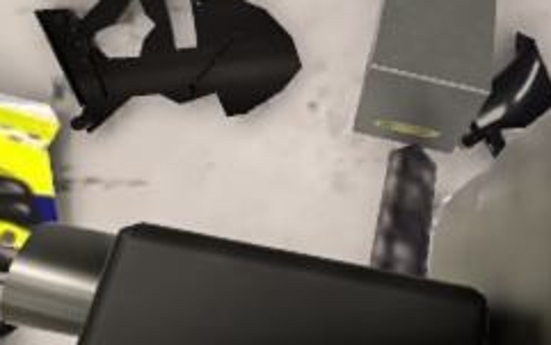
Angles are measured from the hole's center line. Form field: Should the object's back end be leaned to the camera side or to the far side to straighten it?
The back end should be leaned 4.4° to the camera side.

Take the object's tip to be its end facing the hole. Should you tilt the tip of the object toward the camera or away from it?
away

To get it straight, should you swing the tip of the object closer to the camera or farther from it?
farther

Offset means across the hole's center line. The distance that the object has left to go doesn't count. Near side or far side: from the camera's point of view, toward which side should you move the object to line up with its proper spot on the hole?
Near side

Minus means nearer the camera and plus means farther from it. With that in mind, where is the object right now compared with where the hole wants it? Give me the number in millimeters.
+7 mm

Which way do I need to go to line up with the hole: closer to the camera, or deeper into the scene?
Closer to the camera.

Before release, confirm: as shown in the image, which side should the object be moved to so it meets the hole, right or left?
Left

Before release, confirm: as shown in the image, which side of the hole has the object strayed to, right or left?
Right

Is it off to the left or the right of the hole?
right
